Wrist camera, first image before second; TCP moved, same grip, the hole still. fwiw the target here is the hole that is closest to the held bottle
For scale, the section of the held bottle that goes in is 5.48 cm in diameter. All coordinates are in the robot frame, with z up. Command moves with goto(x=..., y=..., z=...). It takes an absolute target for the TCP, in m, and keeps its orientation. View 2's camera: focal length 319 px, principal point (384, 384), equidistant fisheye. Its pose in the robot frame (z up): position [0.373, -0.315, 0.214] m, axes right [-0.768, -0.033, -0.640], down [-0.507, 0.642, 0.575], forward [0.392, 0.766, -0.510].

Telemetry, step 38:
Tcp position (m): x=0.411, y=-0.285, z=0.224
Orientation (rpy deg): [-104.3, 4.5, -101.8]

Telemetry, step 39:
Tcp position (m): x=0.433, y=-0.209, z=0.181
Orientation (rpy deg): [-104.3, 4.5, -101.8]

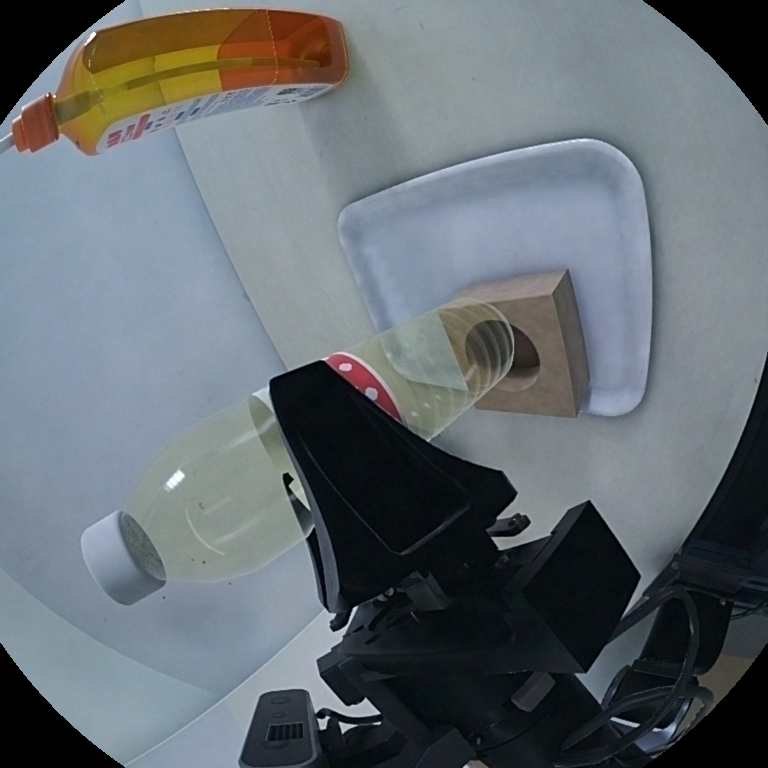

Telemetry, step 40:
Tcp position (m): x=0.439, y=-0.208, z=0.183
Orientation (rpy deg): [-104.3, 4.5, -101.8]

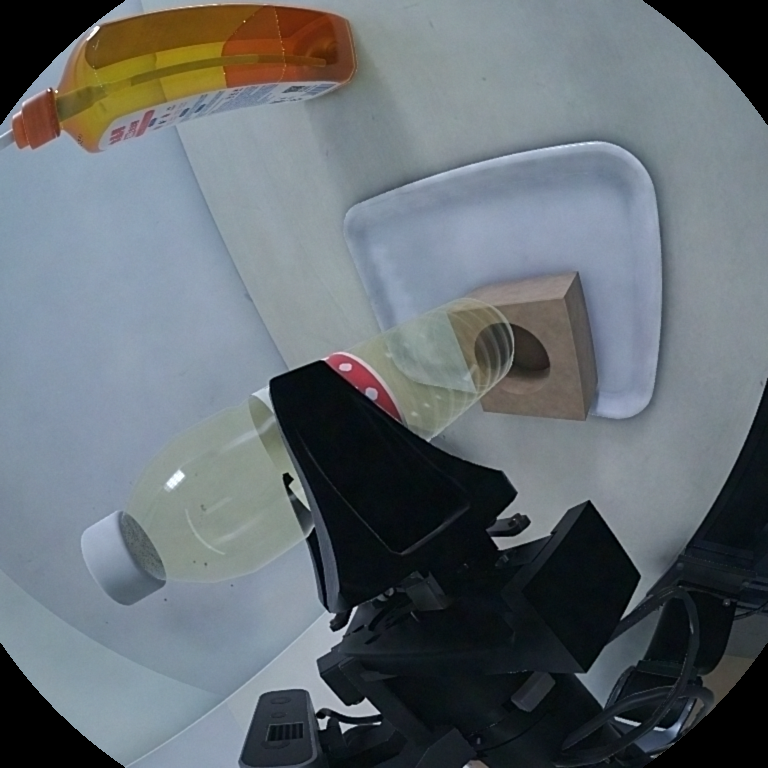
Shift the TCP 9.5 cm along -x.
goto(x=0.344, y=-0.208, z=0.183)
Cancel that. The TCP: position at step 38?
x=0.411, y=-0.285, z=0.224
